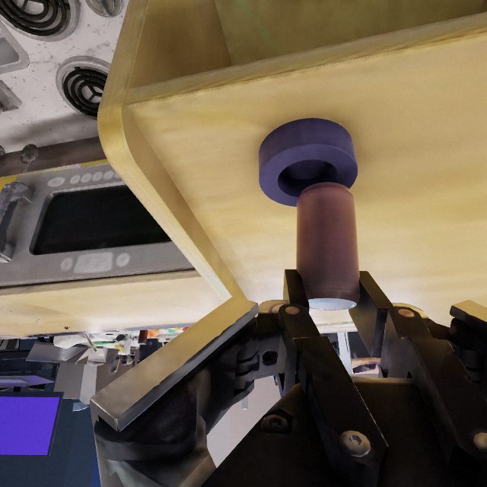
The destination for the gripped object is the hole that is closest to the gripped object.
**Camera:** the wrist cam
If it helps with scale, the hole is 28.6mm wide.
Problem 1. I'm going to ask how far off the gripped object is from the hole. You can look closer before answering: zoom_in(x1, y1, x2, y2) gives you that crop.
zoom_in(210, 120, 430, 340)
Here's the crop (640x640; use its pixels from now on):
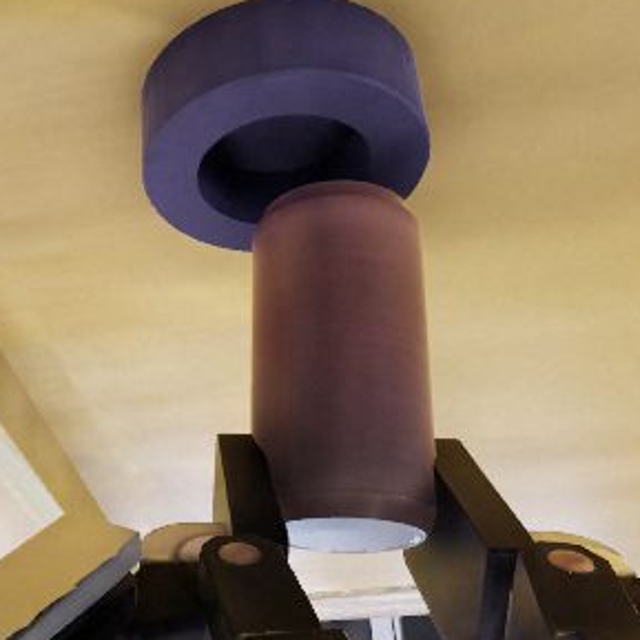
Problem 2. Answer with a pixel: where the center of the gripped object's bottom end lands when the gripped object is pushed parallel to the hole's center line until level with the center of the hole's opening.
(332, 198)
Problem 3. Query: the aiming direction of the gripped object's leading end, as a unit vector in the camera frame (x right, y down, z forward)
[0.06, -0.92, 0.38]
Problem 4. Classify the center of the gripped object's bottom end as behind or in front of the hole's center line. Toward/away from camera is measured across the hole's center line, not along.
behind
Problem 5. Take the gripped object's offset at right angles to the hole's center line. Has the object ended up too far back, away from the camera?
Yes
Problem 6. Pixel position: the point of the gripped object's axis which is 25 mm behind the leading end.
(338, 355)
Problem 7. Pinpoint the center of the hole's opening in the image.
(284, 173)
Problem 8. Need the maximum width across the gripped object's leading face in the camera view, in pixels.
152
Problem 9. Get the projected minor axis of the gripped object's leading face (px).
74
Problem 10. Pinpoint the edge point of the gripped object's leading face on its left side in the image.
(260, 223)
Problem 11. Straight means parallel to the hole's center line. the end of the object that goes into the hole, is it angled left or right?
right
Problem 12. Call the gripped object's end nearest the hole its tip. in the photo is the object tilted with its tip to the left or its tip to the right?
right
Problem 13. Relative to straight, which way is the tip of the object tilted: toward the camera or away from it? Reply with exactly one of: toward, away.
toward
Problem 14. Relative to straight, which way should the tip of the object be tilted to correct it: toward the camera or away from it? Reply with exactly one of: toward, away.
away
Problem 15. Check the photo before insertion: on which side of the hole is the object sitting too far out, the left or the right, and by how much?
The right, 7.3 mm
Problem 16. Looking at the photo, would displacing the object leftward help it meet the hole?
Yes
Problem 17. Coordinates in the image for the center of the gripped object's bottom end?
(334, 218)
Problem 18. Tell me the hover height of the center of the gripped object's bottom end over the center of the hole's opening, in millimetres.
4.2
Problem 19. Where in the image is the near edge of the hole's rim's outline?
(275, 115)
